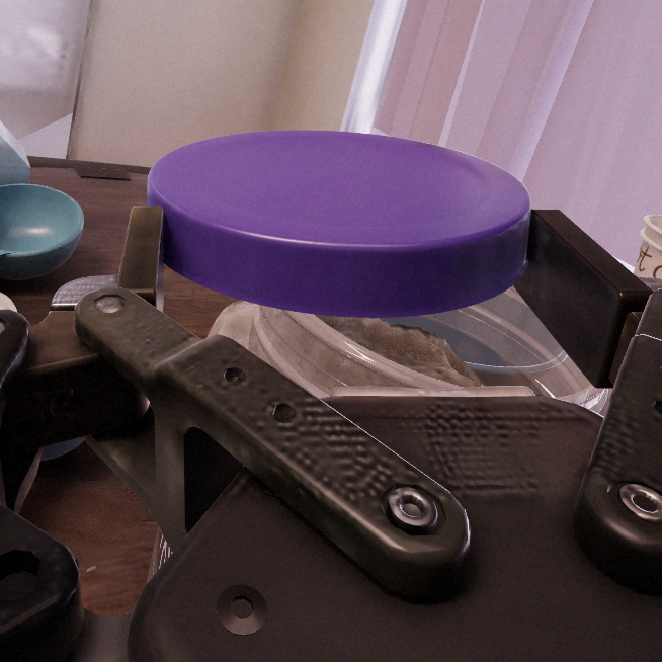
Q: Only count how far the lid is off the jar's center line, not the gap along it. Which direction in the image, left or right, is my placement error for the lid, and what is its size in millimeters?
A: Left, 29.4 mm

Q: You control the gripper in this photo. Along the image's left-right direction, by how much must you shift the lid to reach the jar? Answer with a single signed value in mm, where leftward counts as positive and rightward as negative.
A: -29.4 mm

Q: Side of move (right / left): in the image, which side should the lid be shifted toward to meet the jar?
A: Right

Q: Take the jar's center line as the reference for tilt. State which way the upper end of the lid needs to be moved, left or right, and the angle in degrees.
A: Right, 11 degrees

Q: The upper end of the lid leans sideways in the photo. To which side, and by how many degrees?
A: Left, 11°

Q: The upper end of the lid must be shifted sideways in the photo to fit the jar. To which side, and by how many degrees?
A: Right, 11°
